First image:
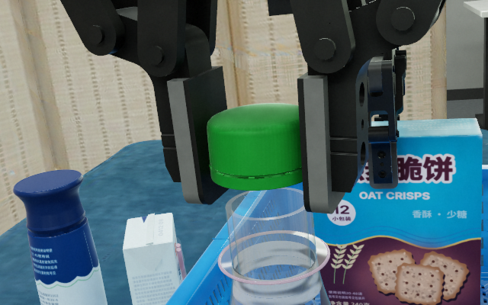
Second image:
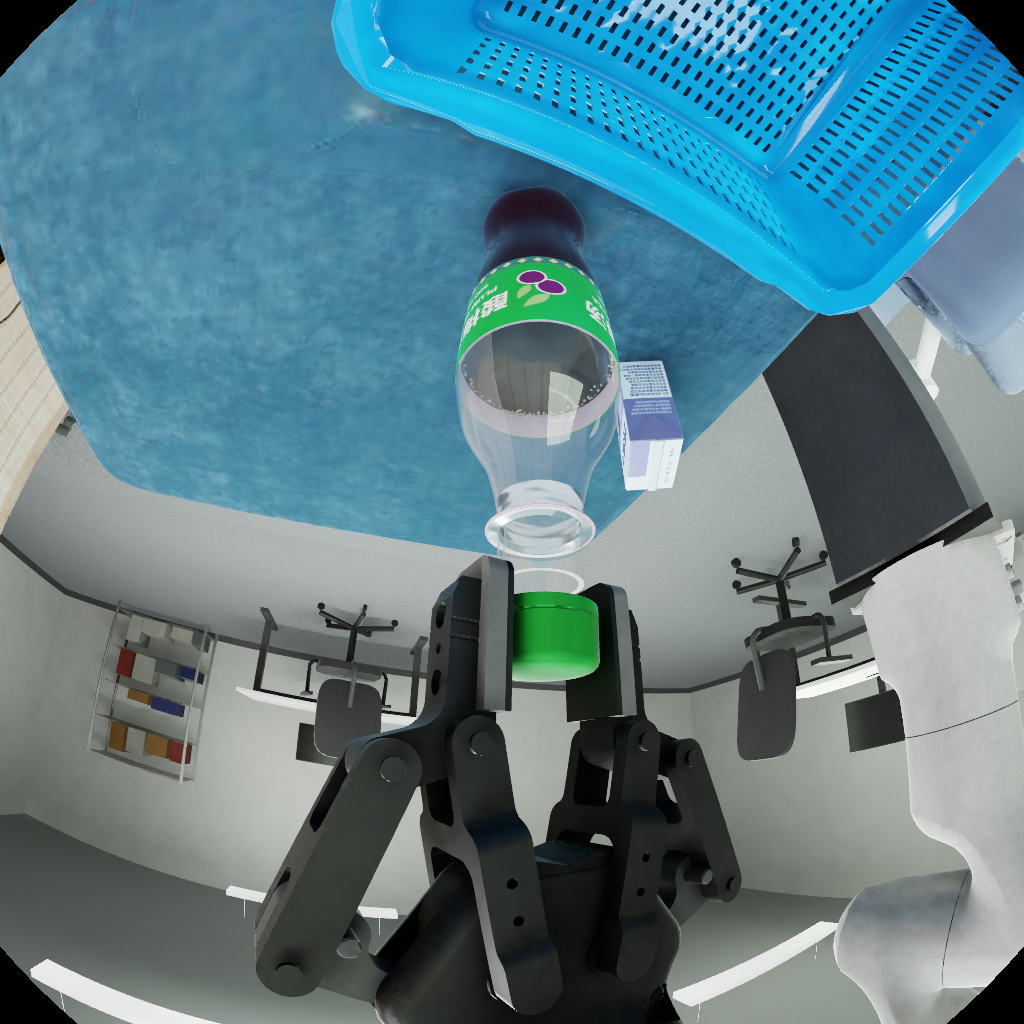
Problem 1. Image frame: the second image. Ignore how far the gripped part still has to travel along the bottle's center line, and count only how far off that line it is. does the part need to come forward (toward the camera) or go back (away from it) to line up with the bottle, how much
back, 3 mm
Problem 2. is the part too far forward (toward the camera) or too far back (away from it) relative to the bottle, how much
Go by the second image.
too far forward, 3 mm
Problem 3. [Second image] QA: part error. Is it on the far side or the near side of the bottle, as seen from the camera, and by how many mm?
Near side, 3 mm
